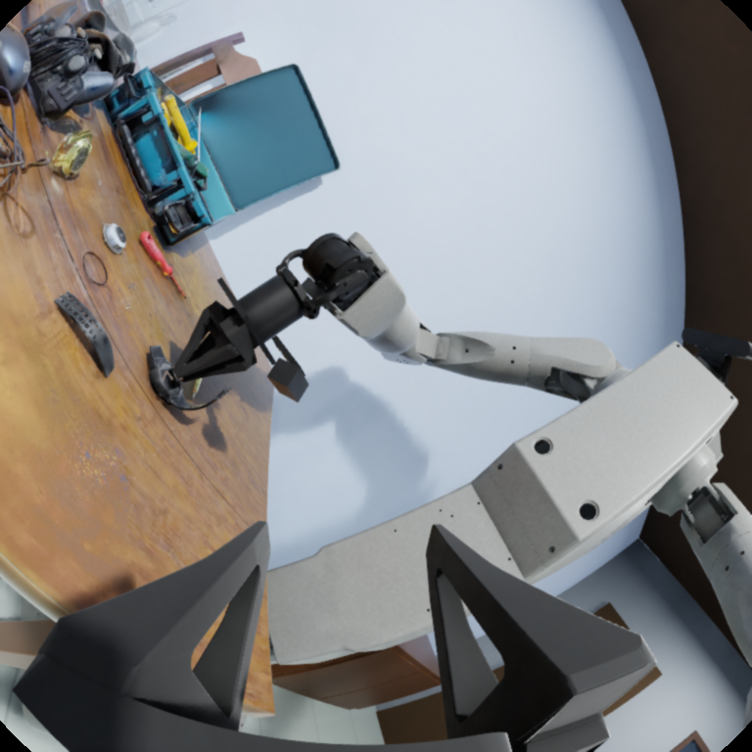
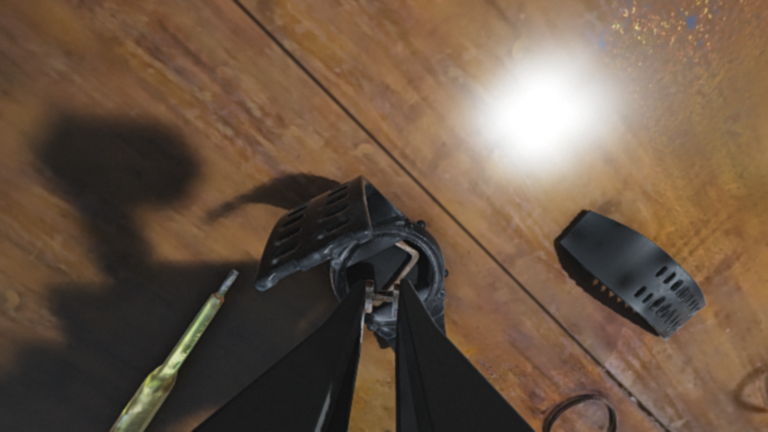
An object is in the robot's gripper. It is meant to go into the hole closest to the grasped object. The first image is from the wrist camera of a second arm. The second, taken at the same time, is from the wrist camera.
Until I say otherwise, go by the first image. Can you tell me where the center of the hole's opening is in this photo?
(170, 378)
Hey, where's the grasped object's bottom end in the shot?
(176, 374)
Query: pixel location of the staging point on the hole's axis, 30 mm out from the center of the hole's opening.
(191, 367)
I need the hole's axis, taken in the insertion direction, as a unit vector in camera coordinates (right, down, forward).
[-0.91, 0.41, -0.04]
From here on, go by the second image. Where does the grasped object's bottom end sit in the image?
(383, 295)
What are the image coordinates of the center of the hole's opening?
(389, 279)
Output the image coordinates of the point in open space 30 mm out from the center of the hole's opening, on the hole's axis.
(397, 324)
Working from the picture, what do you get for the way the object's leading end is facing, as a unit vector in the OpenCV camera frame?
[0.05, -0.32, 0.95]
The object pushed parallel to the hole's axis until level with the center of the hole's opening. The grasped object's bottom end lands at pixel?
(382, 286)
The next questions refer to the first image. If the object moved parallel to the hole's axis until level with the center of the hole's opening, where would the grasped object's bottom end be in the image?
(171, 377)
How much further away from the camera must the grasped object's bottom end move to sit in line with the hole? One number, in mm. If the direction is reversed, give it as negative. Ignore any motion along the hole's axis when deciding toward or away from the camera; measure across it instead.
-4.2
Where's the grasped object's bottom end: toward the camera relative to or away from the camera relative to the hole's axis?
away
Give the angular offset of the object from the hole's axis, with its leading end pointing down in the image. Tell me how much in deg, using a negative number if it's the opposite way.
0.3
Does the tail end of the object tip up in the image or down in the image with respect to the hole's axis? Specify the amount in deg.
up, 0.3°
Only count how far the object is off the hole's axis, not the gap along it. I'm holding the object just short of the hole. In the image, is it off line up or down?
up
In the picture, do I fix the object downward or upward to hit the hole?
Fix it downward in the picture.
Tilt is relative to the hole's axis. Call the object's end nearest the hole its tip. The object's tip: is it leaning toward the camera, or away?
toward
